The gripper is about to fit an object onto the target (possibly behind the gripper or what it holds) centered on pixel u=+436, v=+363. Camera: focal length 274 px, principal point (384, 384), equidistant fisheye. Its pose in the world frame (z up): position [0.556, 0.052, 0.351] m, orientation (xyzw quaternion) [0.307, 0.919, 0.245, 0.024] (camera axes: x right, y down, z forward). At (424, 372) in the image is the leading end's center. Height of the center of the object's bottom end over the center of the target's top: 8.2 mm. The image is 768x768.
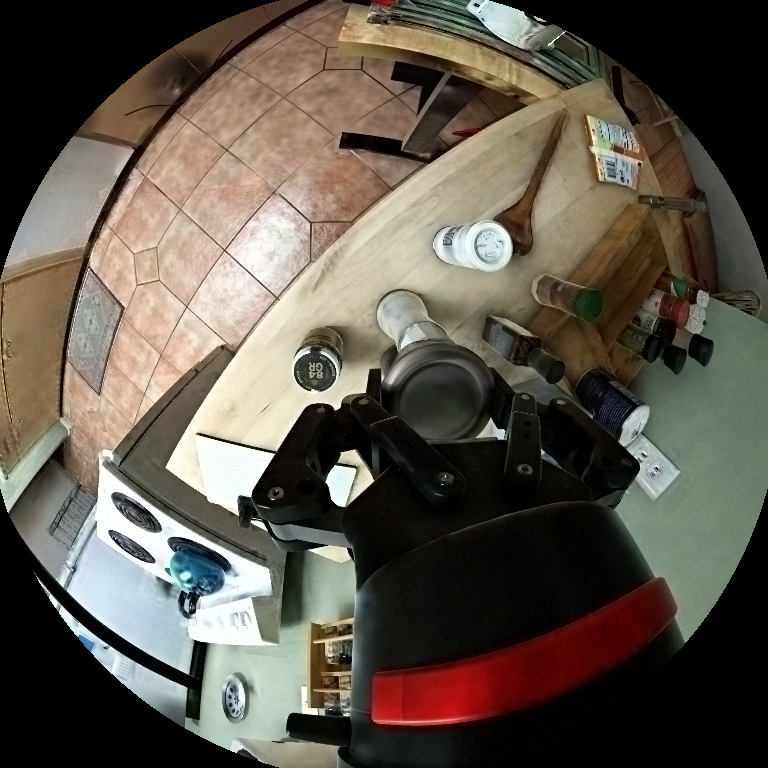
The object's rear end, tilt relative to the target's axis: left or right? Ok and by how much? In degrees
left, 6°
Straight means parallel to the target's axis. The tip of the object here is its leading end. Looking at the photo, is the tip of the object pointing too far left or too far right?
It's pointing too far right.
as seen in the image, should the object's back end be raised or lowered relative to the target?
it should be lowered.
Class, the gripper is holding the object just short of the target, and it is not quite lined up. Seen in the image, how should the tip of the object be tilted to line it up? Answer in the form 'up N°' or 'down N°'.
up 9°
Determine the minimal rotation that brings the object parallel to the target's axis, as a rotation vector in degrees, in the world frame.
[-11, 1, 0]
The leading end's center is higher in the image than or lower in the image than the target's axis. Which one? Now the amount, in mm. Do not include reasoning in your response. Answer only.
lower, 2.7 mm
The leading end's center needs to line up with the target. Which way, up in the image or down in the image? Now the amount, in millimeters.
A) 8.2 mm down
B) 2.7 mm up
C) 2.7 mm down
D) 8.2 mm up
B
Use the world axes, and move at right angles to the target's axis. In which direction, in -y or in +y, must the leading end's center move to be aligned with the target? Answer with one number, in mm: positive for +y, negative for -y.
4.3
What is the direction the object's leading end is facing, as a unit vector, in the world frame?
[0.01, 0.19, -0.98]
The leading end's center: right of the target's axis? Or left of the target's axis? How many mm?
left, 11.2 mm
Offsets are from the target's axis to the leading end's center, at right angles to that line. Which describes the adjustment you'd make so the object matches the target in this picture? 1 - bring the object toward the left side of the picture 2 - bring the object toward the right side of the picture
2
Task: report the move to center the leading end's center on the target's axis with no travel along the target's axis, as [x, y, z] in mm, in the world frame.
[-10.7, 4.3, 0.0]
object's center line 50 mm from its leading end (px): (436, 397)
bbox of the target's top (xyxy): [408, 337, 461, 388]
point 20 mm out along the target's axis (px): (443, 375)
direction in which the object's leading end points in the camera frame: [-0.01, -0.32, 0.95]
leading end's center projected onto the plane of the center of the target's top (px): (421, 367)
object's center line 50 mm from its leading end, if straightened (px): (444, 409)
